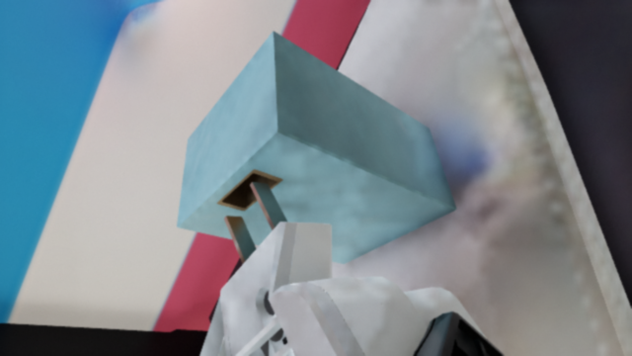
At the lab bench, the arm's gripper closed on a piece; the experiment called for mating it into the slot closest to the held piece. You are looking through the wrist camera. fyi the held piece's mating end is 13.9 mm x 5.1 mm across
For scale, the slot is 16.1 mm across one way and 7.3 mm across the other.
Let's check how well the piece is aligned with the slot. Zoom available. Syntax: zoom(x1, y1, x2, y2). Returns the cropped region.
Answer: zoom(70, 56, 370, 356)
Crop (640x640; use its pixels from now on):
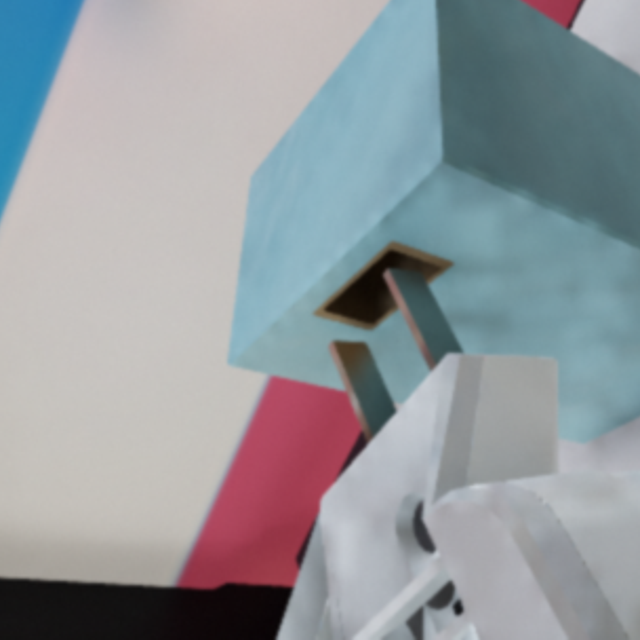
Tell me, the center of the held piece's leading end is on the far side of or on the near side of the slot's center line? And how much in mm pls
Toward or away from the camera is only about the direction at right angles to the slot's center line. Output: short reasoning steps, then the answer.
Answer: Leading end at [373, 309], slot at [380, 289]
Gap along the axis ≈ 4.1 mm
Pushed straight in, it lands at [374, 279]
Its miss has a component of 10.0 px to the near side
Scale that way ≈ 4.38 px/mm
Offset = 10.0 / 4.38 = 2.3 mm
=> near side, 2.3 mm
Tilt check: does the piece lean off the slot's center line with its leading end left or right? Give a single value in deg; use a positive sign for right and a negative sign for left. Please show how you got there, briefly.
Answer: Leading end at [373, 309]
30 mm back along its center line: [483, 543]
If it were straight, that would be at [369, 580]
The difference has a component of 113.0 px right
At about 10.43 px/mm, that's 113.0 / 10.43 = 10.8 mm
Its tail end leans asin(10.8 / 30) = 21° that way, so its leading end points left
=> -21
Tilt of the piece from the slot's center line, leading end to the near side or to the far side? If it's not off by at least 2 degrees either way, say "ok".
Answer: far side
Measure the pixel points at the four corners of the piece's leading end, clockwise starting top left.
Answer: [387, 266], [422, 271], [361, 347], [326, 346]
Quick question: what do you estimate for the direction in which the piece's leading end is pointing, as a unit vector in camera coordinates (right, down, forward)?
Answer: [-0.45, -0.72, 0.52]
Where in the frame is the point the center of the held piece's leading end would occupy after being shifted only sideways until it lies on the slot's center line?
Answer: [380, 318]
